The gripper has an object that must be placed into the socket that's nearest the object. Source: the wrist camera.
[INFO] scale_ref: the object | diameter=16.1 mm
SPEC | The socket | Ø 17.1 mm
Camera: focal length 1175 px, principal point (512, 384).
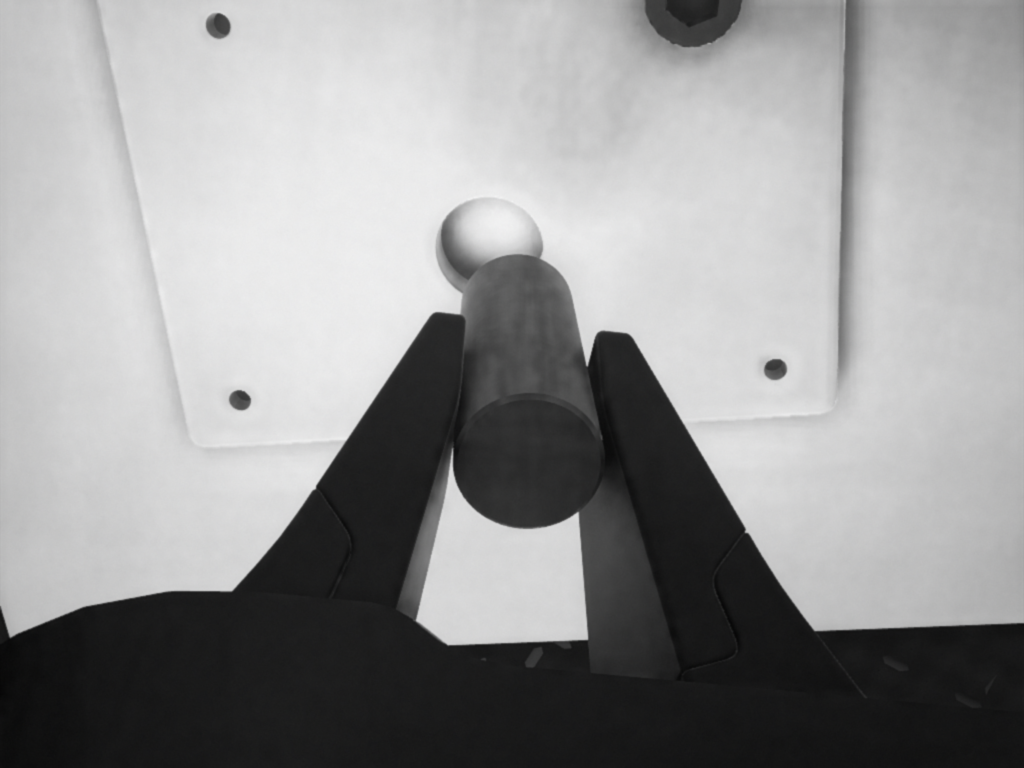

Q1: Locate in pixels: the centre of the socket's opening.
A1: (489, 249)

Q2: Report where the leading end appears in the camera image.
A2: (516, 307)

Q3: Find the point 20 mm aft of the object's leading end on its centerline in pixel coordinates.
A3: (520, 359)

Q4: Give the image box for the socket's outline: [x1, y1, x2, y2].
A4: [435, 196, 543, 300]

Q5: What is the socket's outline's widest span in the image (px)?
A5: 108

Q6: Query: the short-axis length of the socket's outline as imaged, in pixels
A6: 103

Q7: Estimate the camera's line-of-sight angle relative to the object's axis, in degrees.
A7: 20

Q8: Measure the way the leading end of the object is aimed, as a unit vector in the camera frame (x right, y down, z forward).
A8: [-0.02, -0.40, 0.92]

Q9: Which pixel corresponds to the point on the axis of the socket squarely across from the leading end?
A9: (478, 292)

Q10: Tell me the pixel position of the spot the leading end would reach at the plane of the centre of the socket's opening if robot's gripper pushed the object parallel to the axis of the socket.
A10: (524, 262)

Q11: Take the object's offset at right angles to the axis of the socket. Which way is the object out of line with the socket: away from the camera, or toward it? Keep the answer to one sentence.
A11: It is out of line away from the camera.

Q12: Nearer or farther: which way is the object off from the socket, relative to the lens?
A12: Farther

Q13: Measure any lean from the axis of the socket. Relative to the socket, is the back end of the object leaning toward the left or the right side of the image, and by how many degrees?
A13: Toward the right side, 5 degrees

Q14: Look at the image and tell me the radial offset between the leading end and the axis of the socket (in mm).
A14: 5.9
